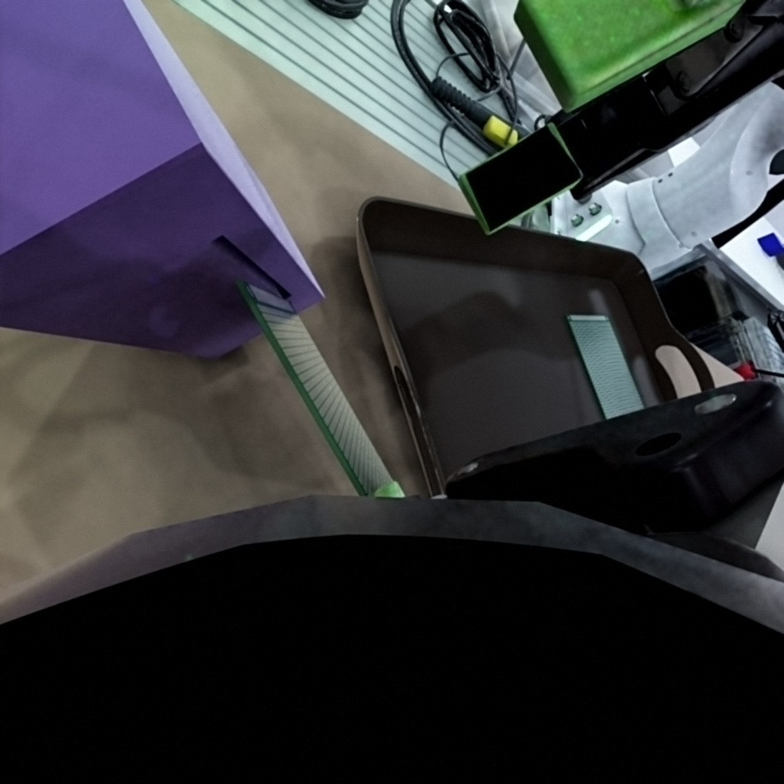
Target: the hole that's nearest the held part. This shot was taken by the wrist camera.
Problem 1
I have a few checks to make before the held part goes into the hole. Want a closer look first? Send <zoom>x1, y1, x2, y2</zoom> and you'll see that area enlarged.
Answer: <zoom>90, 140, 480, 530</zoom>
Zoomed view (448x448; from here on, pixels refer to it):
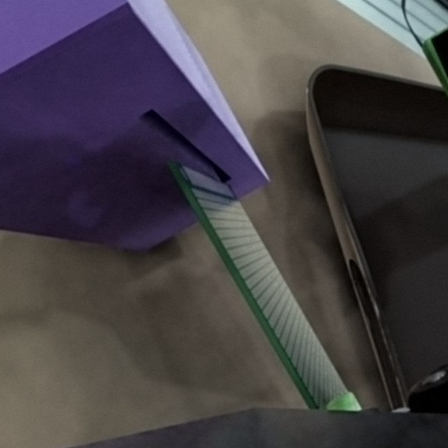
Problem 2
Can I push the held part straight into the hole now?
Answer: No. Swing the held part's tail end 6° toward the viewer, pivoting on its leading end. Move the held part 6.1 mm toward the viewer. Then slide it straight in.
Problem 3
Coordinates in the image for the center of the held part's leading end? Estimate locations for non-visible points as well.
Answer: [205, 176]
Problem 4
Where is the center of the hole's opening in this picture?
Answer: [196, 155]
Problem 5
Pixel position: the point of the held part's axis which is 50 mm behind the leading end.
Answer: [295, 332]
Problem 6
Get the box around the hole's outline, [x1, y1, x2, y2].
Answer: [136, 108, 231, 183]
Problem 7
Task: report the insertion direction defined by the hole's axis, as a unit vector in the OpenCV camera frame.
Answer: [-0.48, -0.87, -0.01]
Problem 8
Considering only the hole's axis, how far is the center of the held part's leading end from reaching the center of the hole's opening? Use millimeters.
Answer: 4.5 mm
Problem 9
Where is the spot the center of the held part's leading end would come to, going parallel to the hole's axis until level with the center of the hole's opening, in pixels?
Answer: [197, 162]
